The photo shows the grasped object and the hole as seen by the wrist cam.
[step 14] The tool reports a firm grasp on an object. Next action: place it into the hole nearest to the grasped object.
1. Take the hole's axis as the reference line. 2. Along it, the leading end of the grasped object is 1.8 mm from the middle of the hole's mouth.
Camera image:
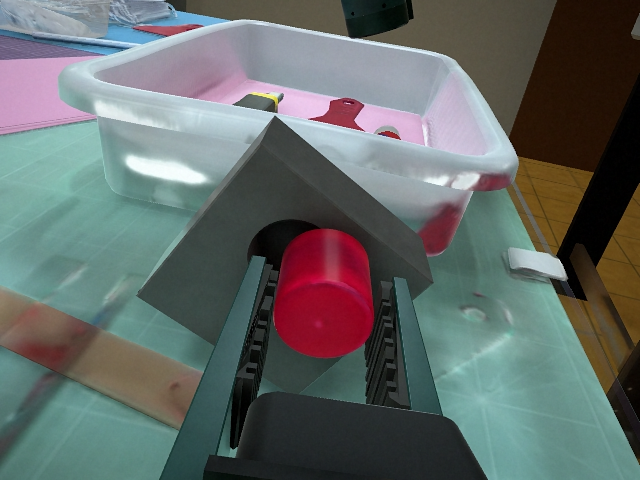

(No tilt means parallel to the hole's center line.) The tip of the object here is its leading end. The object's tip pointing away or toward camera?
toward

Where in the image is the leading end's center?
(325, 264)

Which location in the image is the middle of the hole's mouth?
(292, 259)

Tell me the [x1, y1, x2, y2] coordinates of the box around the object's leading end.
[281, 228, 368, 297]

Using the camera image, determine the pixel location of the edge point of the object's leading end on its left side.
(281, 258)

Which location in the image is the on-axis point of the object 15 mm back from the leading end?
(323, 293)

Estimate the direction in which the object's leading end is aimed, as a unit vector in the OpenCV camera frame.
[0.05, -0.54, 0.84]

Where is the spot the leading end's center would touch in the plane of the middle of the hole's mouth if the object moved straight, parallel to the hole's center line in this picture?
(325, 261)

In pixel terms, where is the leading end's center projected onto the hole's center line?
(291, 262)
